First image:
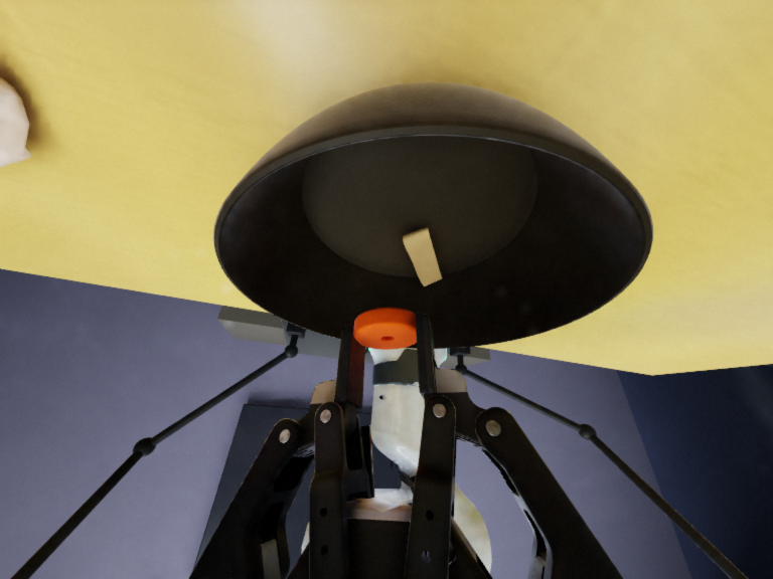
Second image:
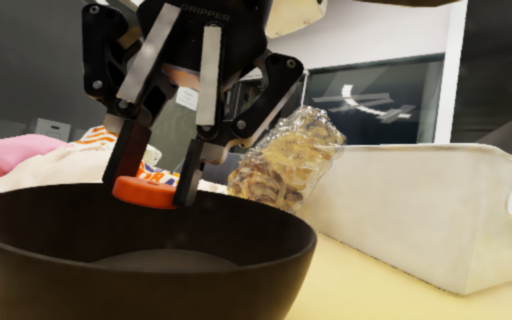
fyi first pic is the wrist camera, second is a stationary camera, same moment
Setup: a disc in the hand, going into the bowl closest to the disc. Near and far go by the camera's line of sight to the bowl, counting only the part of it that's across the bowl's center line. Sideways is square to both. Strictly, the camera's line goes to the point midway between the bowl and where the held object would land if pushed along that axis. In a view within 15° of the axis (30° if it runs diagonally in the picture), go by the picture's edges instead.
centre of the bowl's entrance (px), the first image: (411, 305)
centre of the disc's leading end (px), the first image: (387, 321)
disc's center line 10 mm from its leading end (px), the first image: (387, 338)
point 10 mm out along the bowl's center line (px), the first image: (411, 325)
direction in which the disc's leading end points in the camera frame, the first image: [-0.01, -0.84, 0.54]
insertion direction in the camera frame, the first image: [0.06, -0.89, 0.46]
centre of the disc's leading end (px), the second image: (147, 200)
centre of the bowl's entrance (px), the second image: (182, 205)
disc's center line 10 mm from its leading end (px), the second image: (153, 183)
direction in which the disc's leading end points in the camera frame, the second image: [-0.26, 0.96, -0.11]
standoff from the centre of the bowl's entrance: 3 mm
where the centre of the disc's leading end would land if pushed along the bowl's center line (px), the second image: (147, 205)
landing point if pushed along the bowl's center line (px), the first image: (387, 317)

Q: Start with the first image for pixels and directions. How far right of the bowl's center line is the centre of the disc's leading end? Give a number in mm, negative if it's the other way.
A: -12

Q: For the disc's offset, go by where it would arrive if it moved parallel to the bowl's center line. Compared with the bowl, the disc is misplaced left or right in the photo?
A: Left

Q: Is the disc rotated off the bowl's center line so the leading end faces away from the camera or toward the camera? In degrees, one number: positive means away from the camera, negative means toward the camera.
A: +5.2

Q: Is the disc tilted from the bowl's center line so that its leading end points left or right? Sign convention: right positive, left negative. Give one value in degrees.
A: -4.6

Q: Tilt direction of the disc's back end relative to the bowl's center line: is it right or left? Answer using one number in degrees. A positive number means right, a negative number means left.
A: +4.6

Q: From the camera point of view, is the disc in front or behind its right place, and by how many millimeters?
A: Behind, 18 mm

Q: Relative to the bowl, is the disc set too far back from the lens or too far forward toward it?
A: Too far back from the lens, 18 mm.
